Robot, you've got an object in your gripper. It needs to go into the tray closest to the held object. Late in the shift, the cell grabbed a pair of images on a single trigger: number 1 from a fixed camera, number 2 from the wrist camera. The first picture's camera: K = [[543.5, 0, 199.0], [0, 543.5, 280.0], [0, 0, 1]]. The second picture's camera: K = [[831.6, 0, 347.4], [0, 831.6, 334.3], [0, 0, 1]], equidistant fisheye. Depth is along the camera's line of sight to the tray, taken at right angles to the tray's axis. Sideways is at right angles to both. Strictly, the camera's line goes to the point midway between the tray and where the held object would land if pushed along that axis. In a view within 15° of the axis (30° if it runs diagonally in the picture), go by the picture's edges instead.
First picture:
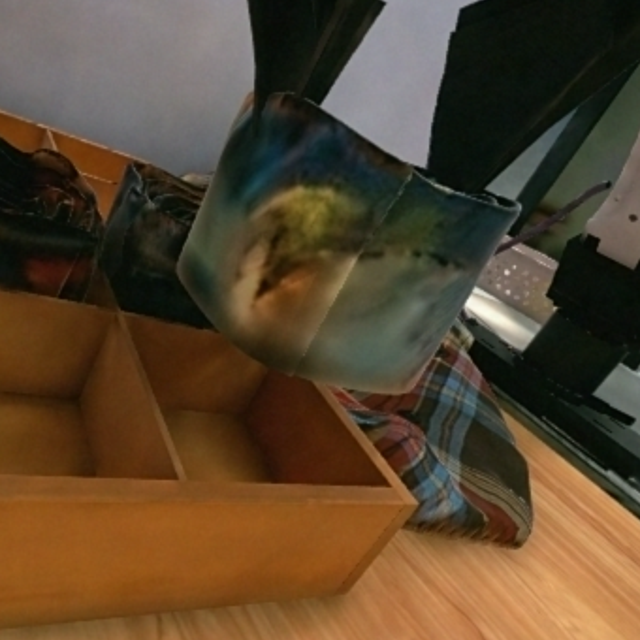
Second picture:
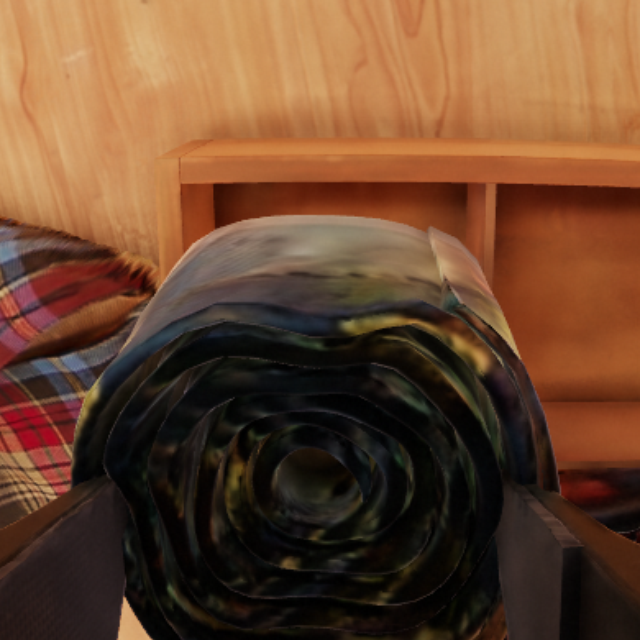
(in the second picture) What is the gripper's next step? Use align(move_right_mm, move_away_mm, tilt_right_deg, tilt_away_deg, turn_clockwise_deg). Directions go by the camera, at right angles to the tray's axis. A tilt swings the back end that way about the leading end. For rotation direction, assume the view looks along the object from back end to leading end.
align(-0.4, -0.6, -1, -3, 0)
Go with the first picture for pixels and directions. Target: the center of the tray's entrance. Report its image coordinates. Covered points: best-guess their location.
(248, 395)
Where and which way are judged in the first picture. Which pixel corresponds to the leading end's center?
(290, 319)
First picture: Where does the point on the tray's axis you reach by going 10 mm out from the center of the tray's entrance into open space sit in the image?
(260, 374)
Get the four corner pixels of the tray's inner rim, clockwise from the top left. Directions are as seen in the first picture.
(122, 313), (283, 345), (392, 489), (188, 482)
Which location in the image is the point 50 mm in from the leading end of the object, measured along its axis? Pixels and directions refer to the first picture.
(359, 184)
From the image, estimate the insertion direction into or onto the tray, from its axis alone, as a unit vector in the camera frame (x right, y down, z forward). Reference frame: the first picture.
[-0.41, 0.84, 0.36]
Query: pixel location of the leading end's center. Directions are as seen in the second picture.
(328, 378)
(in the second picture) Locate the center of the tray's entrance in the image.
(333, 329)
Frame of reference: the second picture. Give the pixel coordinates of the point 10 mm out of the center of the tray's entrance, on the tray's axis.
(332, 341)
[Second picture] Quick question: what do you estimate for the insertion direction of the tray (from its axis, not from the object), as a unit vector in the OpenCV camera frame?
[0.03, -0.32, 0.95]
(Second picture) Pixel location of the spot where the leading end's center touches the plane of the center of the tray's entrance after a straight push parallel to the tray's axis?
(334, 332)
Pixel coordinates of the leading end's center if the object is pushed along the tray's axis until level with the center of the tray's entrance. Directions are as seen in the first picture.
(247, 394)
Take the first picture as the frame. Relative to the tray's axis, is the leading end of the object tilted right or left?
right
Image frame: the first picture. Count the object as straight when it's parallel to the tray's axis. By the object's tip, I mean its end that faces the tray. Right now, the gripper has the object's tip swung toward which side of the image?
Right
